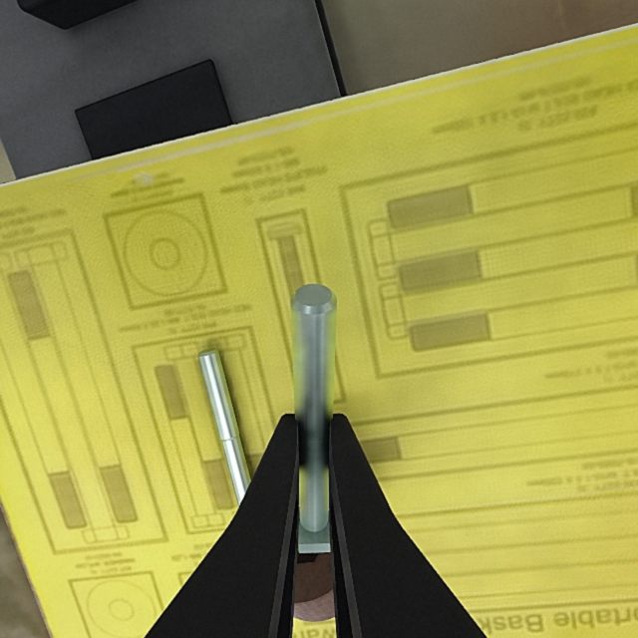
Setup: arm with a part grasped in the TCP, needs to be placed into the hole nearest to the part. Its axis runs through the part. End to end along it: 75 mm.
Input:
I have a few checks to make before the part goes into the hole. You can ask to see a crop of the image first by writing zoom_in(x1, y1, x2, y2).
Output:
zoom_in(70, 298, 410, 638)
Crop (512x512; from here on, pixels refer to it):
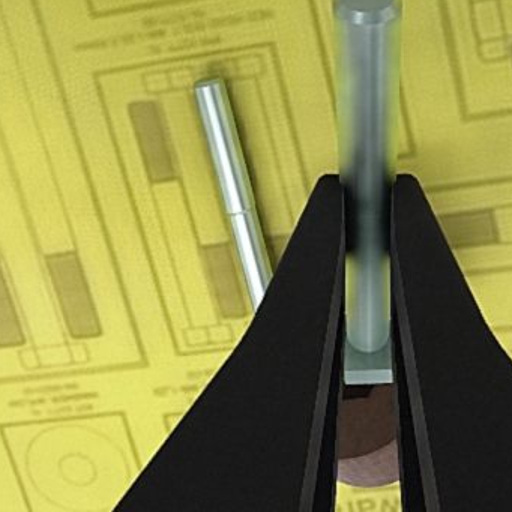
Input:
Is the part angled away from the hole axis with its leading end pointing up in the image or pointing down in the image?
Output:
Down
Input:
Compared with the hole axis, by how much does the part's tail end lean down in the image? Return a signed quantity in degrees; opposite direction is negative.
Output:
-8
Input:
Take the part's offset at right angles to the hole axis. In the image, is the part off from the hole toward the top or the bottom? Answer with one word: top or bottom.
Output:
bottom
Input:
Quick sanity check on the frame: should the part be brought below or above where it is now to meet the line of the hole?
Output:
Above
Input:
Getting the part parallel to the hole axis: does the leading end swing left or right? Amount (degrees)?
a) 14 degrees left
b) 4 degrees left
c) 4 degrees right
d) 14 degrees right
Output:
d
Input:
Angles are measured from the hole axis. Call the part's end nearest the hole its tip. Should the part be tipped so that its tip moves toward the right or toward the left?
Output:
Its tip should move toward the right.
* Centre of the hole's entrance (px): (347, 361)
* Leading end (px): (368, 348)
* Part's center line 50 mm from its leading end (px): (367, 151)
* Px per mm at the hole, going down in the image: 5.2
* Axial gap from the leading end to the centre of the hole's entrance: 22 mm
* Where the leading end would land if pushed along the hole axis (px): (397, 390)
